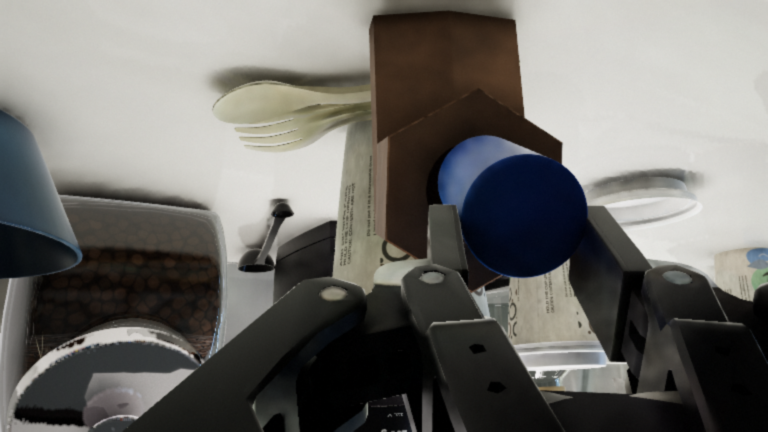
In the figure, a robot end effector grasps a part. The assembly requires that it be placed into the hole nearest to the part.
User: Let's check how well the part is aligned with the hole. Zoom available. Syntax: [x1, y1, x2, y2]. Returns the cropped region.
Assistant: [380, 70, 580, 270]
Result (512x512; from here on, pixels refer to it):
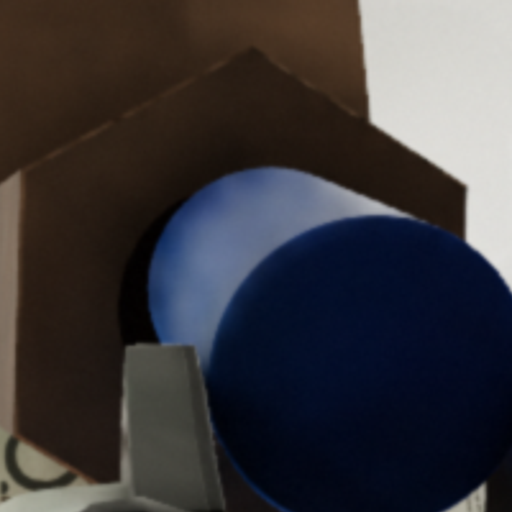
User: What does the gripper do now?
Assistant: Tilt the part's tail end 5.2 degrees right and 8.8 degrees up in the image, pivoting on its leading end. Move the part 1.5 mm left and 2.9 mm down in the image. Then slide it straight in.
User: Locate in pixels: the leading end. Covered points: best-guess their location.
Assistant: (266, 286)
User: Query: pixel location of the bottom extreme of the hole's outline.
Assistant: (243, 436)
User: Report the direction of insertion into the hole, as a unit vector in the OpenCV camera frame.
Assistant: [-0.10, -0.04, 0.99]
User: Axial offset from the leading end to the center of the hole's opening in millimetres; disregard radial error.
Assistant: Unclear from nearly end-on: roughly 0 to 23 mm. A side view would settle it.
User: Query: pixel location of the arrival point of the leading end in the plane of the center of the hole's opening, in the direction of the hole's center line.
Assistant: (255, 287)
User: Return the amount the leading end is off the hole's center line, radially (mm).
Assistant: 3.3 mm
